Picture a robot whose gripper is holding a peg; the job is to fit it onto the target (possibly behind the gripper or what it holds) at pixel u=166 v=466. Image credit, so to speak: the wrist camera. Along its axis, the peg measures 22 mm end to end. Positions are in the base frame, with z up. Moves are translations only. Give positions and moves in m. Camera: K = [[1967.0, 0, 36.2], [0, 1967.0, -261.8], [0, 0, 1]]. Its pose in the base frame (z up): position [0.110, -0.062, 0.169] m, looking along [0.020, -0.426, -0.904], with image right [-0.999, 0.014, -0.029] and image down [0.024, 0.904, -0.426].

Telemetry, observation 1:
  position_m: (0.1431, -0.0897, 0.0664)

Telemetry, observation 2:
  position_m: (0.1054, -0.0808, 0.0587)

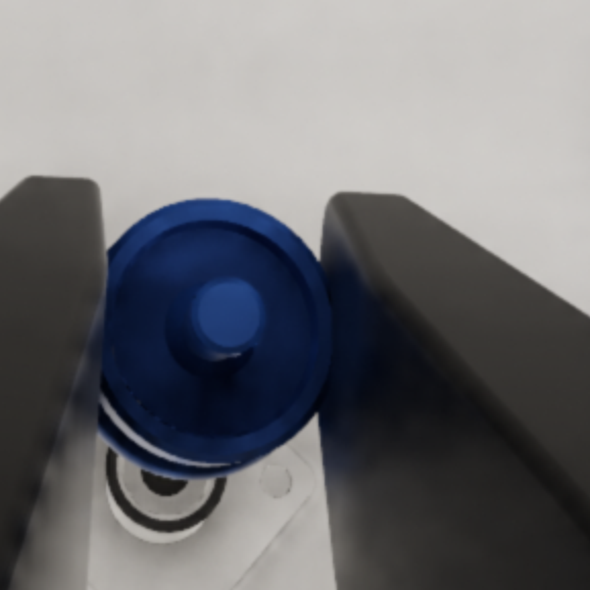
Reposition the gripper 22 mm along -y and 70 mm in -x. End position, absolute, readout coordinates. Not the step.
(0.0354, -0.1028, 0.0587)
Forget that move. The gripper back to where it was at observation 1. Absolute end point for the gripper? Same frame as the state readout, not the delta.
(0.1431, -0.0897, 0.0664)
